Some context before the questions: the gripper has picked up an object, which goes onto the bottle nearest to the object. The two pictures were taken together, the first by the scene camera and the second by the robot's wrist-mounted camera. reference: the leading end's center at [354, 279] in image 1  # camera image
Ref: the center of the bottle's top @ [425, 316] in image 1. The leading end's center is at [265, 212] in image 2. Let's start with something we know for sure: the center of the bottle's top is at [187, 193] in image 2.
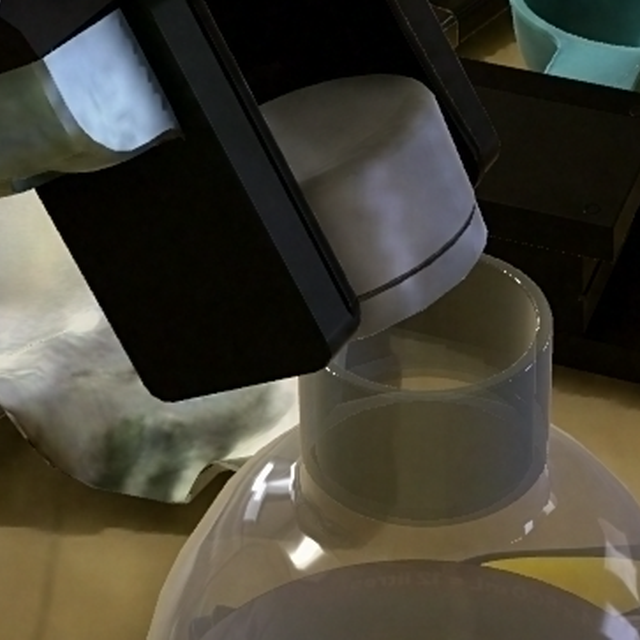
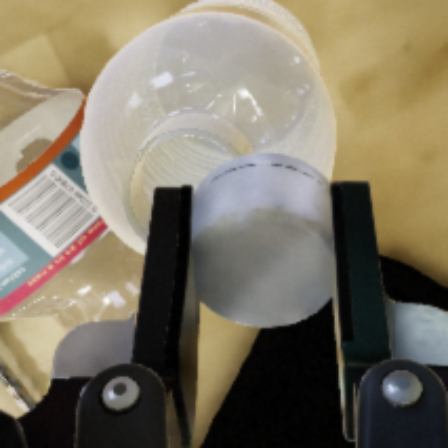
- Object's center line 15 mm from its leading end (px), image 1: [298, 137]
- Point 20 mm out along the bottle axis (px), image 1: [426, 148]
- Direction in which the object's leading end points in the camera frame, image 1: [0.34, 0.90, 0.28]
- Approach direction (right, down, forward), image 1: [0.01, 0.88, 0.48]
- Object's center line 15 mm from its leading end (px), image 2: [263, 269]
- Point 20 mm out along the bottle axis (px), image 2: [176, 222]
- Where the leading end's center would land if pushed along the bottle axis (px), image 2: [266, 192]
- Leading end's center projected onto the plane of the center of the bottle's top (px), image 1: [356, 404]
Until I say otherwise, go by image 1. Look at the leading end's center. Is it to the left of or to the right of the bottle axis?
Left
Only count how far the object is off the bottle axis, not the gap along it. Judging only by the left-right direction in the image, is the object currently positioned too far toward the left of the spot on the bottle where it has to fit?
Yes
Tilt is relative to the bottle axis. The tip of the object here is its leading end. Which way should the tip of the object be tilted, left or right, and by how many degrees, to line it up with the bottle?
Left, 20 degrees
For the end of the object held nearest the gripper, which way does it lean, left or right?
left
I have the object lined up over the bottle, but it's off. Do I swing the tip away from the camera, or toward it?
Away from the camera.
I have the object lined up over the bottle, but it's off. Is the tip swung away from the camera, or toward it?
Toward the camera.
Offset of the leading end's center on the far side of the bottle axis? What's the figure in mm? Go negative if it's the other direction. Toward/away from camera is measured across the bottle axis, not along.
-13.9
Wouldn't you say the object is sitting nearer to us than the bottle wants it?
Yes
